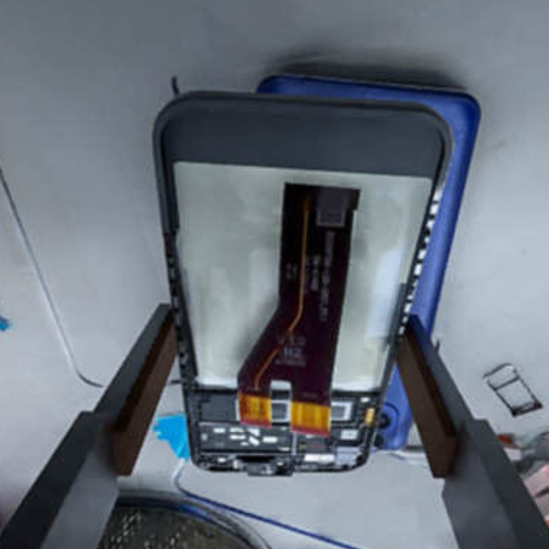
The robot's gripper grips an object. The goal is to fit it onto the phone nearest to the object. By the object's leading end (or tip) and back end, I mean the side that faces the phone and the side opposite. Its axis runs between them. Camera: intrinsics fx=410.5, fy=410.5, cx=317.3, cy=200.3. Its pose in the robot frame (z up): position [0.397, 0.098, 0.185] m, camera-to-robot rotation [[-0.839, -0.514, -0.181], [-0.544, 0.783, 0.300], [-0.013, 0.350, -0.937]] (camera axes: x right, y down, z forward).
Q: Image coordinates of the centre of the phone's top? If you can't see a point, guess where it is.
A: (344, 300)
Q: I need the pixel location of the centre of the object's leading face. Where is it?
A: (290, 327)
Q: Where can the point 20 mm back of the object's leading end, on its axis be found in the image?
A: (288, 379)
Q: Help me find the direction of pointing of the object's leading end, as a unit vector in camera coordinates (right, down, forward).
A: [-0.03, -0.51, 0.86]
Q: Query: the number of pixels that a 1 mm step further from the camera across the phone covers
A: 2.2
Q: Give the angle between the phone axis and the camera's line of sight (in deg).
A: 34°
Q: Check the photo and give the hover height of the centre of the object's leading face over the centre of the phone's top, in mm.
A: 18.2 mm
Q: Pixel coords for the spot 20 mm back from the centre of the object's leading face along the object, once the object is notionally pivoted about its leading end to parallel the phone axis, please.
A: (285, 370)
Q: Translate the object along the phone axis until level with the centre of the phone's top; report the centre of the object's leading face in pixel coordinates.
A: (293, 297)
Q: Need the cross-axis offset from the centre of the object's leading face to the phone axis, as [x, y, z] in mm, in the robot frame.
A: [-16.9, -9.7, 0.0]
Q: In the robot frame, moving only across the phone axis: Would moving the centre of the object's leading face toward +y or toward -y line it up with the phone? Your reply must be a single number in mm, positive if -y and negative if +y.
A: 9.7
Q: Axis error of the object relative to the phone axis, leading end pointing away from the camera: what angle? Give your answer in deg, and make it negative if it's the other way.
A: -10
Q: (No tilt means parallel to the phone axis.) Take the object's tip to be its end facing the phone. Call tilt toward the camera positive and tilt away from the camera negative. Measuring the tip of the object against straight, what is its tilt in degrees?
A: +10°
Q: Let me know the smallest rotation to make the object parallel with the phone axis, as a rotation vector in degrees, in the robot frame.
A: [7, 8, 0]
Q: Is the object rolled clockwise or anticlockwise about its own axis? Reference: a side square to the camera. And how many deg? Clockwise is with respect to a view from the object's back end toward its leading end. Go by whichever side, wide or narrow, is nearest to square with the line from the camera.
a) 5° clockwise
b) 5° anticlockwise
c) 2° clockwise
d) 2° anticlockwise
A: c
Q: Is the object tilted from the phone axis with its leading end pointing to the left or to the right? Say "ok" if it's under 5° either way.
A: ok
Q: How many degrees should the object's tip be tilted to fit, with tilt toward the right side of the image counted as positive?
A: 3°
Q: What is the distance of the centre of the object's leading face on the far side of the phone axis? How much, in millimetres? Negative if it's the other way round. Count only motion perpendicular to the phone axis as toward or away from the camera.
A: -0.8
